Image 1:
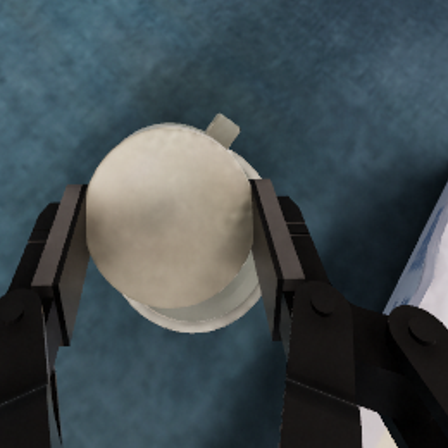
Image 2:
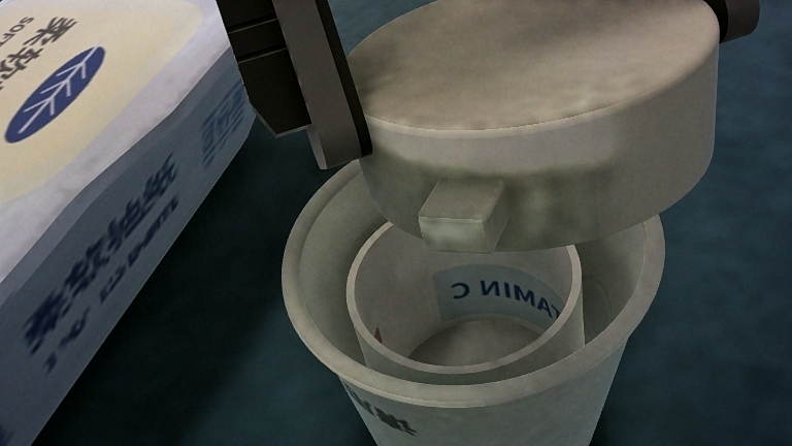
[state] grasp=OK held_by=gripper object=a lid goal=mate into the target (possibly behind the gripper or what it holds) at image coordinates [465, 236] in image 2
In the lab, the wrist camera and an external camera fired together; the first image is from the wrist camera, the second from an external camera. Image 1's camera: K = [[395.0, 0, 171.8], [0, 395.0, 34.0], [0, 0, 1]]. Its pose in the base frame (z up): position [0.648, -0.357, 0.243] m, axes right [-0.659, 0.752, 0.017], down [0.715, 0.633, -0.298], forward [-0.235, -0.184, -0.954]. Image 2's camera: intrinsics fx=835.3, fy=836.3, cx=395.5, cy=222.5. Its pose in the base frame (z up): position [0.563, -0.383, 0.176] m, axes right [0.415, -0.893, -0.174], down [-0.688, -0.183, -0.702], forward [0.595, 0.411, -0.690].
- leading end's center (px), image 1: (170, 197)
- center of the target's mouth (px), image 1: (192, 230)
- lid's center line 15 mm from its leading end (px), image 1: (169, 212)
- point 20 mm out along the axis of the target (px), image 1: (195, 239)
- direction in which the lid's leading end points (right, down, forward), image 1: [0.01, 0.10, 0.99]
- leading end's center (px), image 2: (533, 152)
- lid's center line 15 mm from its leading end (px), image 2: (521, 64)
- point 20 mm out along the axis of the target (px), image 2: (451, 158)
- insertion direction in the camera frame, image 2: [0.17, 0.70, 0.69]
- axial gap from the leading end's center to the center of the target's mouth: 28.9 mm
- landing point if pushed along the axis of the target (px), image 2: (542, 274)
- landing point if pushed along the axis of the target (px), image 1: (169, 191)
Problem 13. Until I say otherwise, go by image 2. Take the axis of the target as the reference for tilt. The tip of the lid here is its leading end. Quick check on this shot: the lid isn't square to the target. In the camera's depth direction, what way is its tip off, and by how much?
Toward the camera, 12°
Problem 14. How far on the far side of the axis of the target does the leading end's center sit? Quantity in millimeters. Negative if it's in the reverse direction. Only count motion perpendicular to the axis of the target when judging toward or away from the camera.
-11.9
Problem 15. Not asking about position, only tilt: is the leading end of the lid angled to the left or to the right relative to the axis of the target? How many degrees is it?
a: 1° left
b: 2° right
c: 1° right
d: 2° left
b
